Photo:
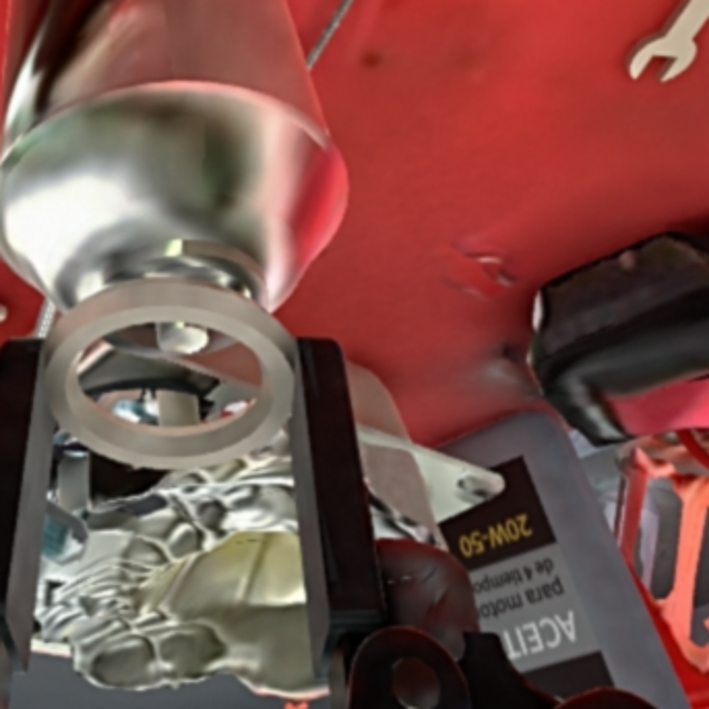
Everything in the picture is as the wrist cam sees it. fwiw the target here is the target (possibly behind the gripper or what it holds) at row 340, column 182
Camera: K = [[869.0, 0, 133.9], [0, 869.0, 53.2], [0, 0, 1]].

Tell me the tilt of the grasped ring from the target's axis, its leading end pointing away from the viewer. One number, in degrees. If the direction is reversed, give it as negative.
9
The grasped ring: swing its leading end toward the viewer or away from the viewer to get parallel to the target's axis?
toward
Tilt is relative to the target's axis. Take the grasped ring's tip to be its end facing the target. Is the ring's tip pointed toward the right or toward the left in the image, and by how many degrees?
Toward the right, 5°
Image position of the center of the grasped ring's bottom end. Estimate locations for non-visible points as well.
[169, 363]
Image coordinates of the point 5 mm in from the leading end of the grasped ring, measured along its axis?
[169, 390]
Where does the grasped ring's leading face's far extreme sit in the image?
[176, 442]
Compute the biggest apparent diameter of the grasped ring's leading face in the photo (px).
254 px
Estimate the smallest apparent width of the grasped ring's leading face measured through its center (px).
169 px
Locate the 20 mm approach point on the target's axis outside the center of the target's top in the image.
[197, 466]
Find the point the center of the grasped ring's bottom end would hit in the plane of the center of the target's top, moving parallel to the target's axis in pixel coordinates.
[167, 343]
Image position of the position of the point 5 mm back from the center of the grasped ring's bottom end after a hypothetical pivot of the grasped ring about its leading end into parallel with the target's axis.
[172, 393]
